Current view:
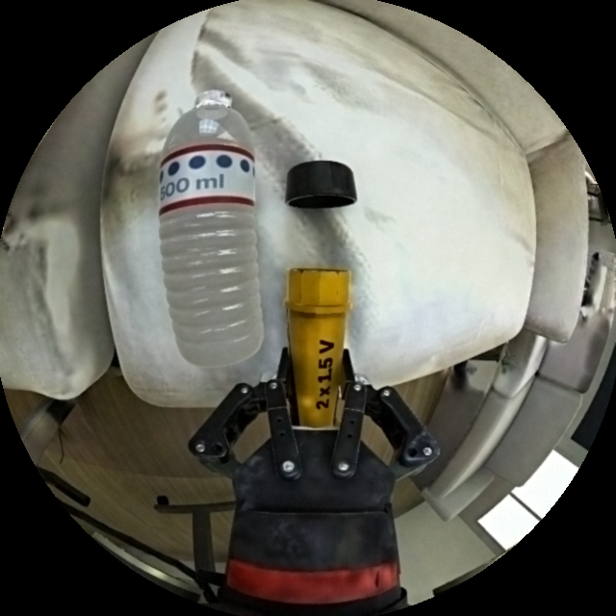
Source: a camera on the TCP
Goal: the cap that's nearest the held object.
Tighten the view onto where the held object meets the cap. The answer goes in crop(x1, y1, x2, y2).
crop(100, 110, 440, 450)
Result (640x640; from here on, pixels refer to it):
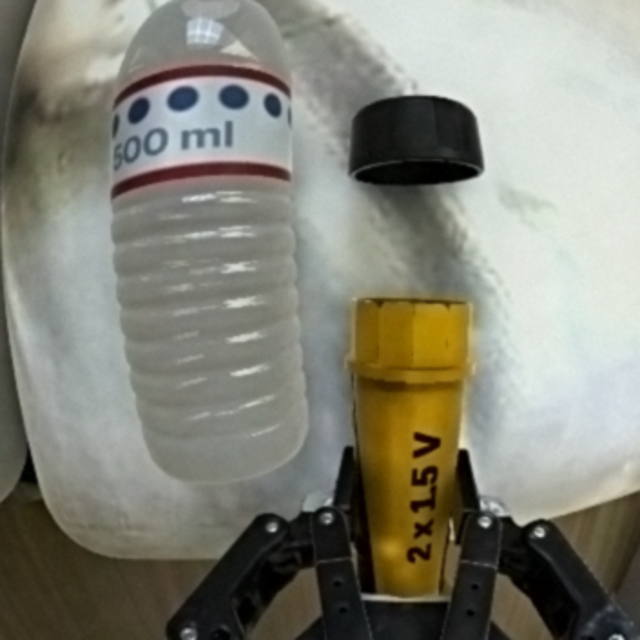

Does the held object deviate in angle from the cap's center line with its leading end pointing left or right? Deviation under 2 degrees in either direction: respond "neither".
right

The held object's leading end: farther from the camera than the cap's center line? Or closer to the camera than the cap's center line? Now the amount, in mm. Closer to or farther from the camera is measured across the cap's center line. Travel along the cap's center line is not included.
Can't tell exactly from this view: somewhere between 14.0 mm closer and 1.0 mm farther. A closer look or another angle would help.

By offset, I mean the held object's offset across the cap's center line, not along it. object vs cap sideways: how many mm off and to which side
3.5 mm, left

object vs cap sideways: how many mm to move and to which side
3.5 mm, right

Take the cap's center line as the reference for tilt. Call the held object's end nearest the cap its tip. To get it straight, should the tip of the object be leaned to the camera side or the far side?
Lean it 4° to the camera side.

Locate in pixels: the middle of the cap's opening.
[416, 174]

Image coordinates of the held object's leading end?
[412, 300]

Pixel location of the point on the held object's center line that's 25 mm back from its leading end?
[410, 365]

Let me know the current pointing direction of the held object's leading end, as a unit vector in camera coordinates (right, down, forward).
[0.03, -0.98, -0.21]

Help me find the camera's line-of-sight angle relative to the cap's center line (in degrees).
78

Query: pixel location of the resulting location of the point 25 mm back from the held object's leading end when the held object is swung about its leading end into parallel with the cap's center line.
[414, 364]

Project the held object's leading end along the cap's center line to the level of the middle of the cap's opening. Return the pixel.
[406, 172]

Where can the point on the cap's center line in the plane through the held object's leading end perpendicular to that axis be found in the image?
[421, 299]
